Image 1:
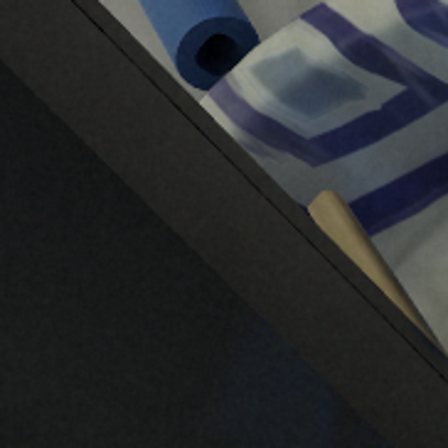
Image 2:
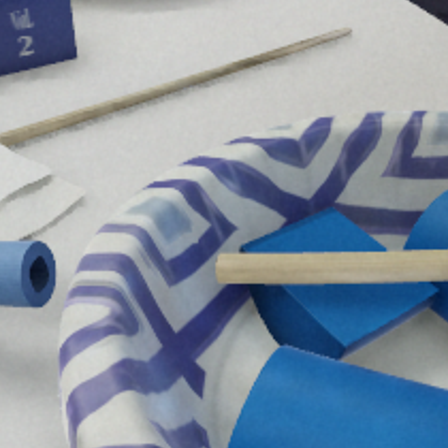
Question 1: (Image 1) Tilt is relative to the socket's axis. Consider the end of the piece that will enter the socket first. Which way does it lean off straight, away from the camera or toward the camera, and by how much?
Toward the camera, 3°

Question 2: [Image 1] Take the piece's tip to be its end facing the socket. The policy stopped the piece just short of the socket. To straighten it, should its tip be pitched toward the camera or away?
Its tip should be pitched away from the camera.

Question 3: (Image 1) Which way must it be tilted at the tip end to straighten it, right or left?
right

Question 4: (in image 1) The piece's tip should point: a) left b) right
b

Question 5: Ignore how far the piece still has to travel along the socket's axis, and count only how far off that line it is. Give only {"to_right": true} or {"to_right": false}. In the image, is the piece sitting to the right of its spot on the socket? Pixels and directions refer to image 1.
{"to_right": true}

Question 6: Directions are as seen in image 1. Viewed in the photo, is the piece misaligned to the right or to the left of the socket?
Right

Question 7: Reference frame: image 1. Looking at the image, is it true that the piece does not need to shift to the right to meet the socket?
Yes
